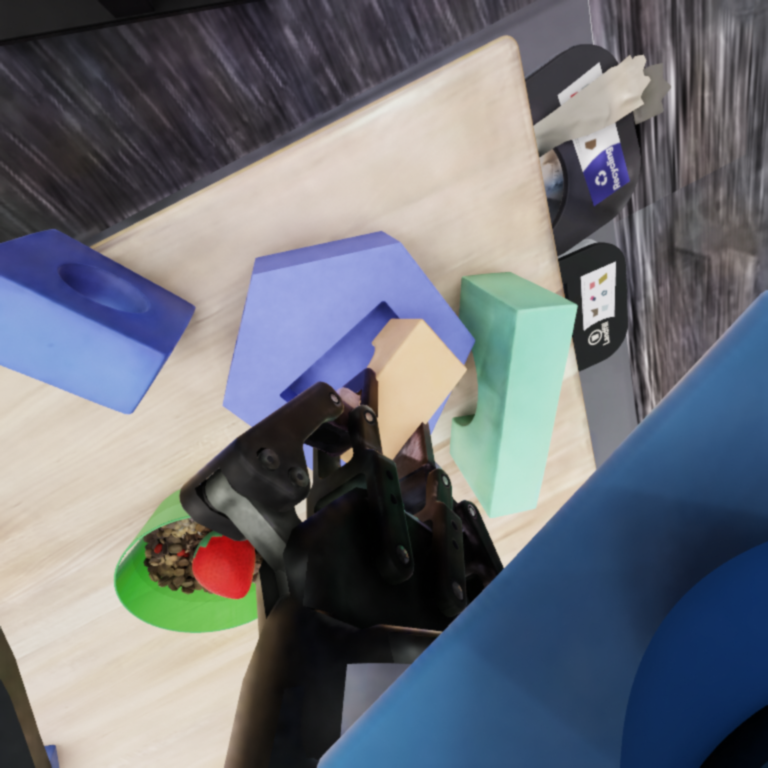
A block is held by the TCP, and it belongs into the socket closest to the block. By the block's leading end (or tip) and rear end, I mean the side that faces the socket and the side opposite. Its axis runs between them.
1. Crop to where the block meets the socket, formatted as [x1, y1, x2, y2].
[130, 260, 480, 610]
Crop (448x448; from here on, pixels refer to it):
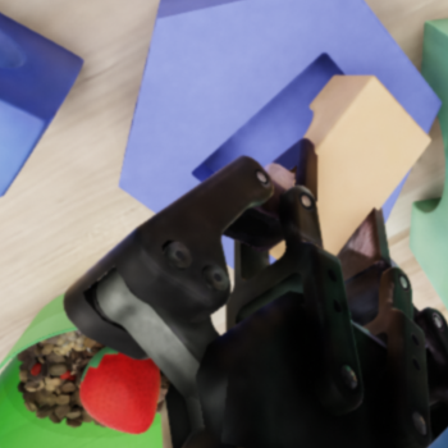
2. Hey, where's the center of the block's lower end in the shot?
x=309, y=166
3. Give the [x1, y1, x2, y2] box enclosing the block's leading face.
[222, 73, 387, 257]
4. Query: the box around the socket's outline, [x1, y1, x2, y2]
[189, 51, 380, 224]
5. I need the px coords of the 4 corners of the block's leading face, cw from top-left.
x=333, y=73, x=387, y=128, x=286, y=257, x=222, y=209
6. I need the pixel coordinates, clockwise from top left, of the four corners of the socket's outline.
x=189, y=172, x=324, y=51, x=380, y=115, x=253, y=224
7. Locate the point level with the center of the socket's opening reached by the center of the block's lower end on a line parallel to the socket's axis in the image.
x=303, y=151
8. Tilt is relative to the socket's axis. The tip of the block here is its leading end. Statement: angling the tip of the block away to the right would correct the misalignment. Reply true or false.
true
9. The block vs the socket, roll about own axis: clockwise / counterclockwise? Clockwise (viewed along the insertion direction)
Counterclockwise
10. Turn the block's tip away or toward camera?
toward
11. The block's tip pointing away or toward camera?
away
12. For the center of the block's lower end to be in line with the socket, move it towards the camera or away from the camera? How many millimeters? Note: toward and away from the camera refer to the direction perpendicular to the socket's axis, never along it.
Towards, 7.6 mm
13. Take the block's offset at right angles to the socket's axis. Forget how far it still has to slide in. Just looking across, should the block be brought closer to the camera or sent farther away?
closer
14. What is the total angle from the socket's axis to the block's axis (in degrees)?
21 degrees
